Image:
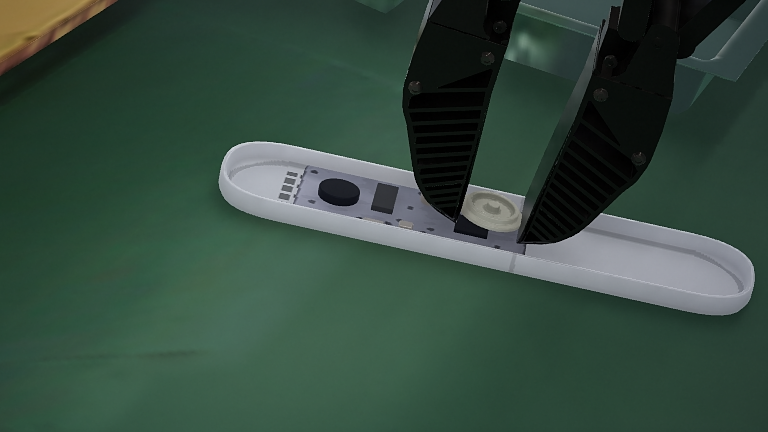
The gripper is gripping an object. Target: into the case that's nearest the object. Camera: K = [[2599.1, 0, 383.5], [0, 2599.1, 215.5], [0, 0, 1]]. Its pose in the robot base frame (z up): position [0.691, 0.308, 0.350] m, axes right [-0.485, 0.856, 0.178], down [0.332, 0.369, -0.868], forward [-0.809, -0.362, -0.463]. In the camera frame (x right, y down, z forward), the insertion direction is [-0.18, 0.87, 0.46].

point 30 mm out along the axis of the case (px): x=510, y=123

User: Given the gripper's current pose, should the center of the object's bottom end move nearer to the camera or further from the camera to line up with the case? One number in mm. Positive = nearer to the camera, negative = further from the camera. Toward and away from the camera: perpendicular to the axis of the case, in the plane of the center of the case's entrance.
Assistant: -2.1
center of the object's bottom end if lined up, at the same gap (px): x=490, y=210

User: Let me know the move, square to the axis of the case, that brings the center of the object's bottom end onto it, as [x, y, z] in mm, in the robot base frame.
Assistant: [-1.8, -1.0, 0.0]
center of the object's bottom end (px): x=490, y=214

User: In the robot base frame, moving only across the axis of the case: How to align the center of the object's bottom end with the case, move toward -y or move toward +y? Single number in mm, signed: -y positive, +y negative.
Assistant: 1.0
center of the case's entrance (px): x=488, y=218

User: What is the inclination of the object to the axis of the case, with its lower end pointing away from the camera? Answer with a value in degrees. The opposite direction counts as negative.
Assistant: 1

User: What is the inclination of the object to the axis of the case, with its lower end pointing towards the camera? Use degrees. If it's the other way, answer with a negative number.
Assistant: -1

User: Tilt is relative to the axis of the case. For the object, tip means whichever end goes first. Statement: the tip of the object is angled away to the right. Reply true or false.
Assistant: false

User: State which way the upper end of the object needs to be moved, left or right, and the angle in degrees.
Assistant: Left, 6 degrees
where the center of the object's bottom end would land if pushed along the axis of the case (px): x=488, y=222

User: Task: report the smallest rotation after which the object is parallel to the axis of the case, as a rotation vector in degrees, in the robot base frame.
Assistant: [6, 1, 0]
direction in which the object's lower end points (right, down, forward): [-0.27, 0.83, 0.48]

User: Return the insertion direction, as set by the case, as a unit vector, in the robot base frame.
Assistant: [0.00, 0.00, -1.00]
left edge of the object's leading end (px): x=458, y=203

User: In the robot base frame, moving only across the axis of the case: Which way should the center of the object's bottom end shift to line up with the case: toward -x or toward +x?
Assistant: -x
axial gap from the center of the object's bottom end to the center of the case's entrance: 2.6 mm
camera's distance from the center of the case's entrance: 72.7 cm
